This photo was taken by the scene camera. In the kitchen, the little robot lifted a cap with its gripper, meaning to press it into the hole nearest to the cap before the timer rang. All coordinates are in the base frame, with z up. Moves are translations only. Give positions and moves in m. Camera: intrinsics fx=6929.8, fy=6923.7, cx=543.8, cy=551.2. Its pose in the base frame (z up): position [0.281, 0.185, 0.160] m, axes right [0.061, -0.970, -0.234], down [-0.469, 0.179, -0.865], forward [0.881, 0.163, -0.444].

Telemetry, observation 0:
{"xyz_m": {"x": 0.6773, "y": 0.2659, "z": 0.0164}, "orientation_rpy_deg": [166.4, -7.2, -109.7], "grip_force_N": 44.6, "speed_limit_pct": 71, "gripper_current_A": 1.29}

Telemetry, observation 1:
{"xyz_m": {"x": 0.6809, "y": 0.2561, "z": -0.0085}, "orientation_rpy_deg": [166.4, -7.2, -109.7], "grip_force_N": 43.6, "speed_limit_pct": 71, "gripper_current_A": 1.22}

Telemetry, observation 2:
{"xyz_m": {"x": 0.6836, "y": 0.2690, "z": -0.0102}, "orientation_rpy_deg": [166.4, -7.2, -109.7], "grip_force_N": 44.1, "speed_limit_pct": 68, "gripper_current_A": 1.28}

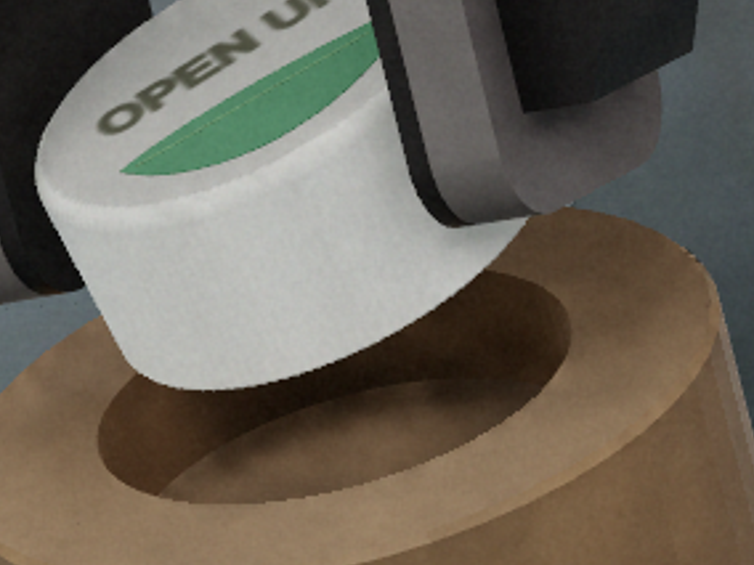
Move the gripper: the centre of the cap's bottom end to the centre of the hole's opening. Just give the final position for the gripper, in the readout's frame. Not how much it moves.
{"x": 0.6849, "y": 0.2719, "z": -0.0206}

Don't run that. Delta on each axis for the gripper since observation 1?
{"x": 0.0027, "y": 0.0129, "z": -0.0017}

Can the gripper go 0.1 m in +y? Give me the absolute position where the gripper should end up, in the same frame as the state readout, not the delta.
{"x": 0.6836, "y": 0.3690, "z": -0.0102}
